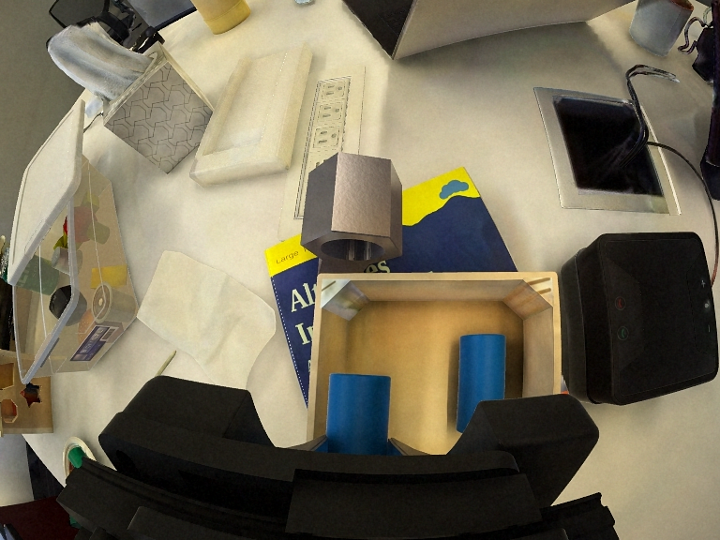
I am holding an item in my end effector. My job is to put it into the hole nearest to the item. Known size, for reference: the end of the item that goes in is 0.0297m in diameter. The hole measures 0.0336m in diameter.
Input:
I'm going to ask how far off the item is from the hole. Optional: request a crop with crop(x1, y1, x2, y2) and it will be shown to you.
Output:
crop(170, 160, 540, 530)
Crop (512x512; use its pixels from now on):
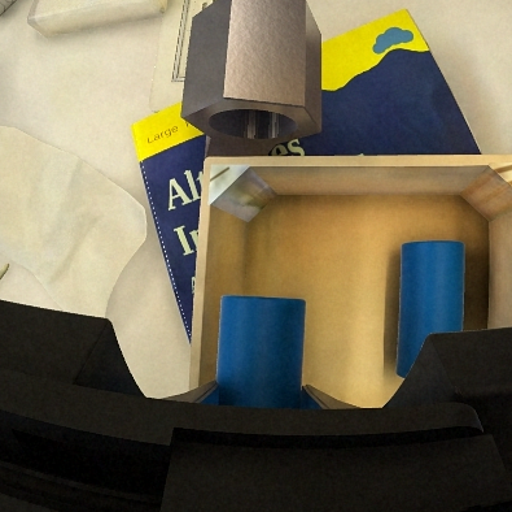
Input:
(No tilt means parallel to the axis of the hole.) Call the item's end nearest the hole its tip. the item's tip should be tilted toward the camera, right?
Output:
yes
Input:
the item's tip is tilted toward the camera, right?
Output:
no
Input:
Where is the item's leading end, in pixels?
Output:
[263, 297]
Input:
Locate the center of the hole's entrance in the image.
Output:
[252, 125]
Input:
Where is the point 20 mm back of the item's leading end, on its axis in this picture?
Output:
[260, 353]
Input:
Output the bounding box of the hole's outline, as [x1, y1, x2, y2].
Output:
[207, 109, 297, 138]
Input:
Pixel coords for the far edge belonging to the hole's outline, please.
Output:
[252, 138]
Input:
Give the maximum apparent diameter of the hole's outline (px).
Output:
90
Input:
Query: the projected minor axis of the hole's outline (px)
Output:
29
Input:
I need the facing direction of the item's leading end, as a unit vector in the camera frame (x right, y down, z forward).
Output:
[0.05, -0.94, 0.33]
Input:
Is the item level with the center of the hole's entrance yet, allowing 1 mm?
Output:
no
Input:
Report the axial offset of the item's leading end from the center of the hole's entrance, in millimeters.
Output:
62.3
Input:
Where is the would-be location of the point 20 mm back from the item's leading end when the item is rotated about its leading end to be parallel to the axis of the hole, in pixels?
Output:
[261, 353]
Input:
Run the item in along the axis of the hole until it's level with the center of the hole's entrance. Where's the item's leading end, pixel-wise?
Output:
[271, 125]
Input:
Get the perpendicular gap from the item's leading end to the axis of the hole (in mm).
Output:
7.0
